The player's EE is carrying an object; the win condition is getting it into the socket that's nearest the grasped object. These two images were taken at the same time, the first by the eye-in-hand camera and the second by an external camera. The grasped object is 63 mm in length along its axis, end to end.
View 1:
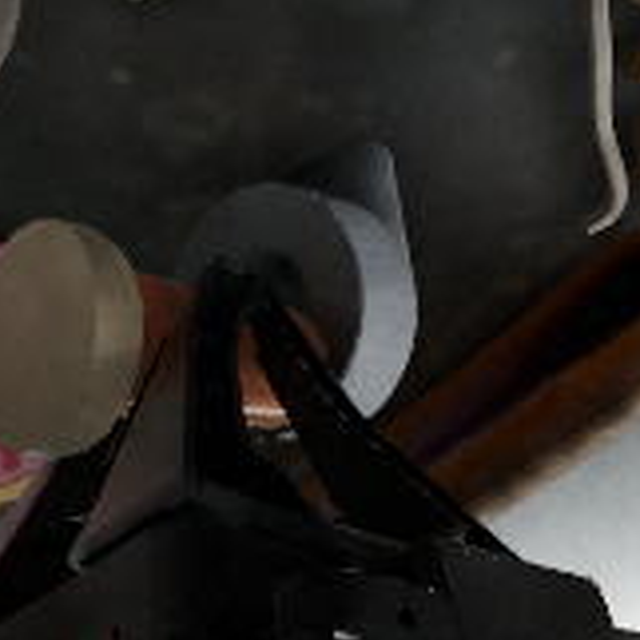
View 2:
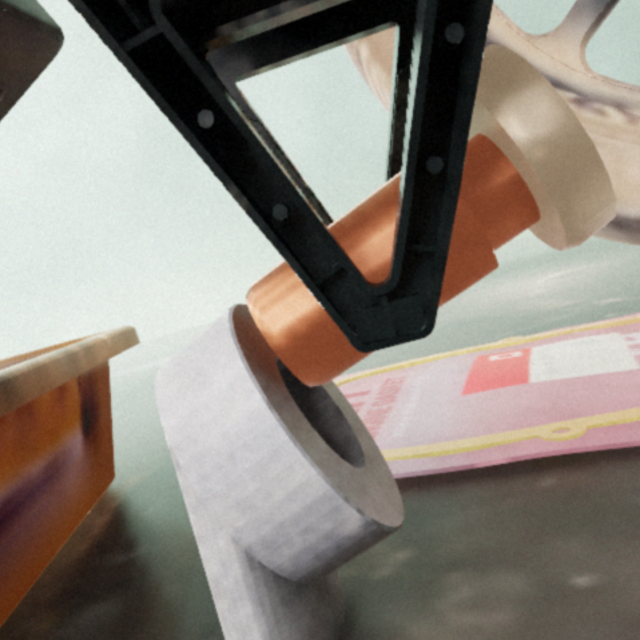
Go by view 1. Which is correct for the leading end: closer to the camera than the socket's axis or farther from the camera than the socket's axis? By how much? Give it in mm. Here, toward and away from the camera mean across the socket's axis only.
closer, 13.2 mm
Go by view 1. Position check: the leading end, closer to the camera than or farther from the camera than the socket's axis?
closer
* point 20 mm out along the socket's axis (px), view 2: (396, 353)
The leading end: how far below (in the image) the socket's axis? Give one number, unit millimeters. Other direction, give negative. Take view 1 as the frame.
12.2
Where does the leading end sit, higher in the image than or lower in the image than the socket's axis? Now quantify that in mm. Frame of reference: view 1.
lower, 12.2 mm
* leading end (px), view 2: (281, 339)
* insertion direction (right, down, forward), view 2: [-0.75, 0.60, 0.28]
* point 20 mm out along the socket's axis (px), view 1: (189, 297)
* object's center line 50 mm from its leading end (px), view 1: (85, 335)
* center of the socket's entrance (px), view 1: (253, 308)
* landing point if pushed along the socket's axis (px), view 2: (267, 349)
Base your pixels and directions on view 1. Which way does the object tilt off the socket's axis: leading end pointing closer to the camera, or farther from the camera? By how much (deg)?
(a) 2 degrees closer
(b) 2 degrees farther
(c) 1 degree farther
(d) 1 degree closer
a
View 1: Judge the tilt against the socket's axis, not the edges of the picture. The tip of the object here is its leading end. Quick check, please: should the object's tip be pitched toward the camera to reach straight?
No
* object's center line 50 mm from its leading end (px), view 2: (492, 188)
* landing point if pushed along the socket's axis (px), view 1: (292, 368)
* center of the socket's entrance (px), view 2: (321, 408)
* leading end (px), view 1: (281, 367)
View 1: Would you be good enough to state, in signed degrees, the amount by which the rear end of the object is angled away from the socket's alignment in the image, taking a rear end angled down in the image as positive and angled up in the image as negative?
-2°
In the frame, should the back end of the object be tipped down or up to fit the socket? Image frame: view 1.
down
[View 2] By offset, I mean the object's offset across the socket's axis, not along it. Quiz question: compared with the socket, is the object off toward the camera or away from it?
Toward it
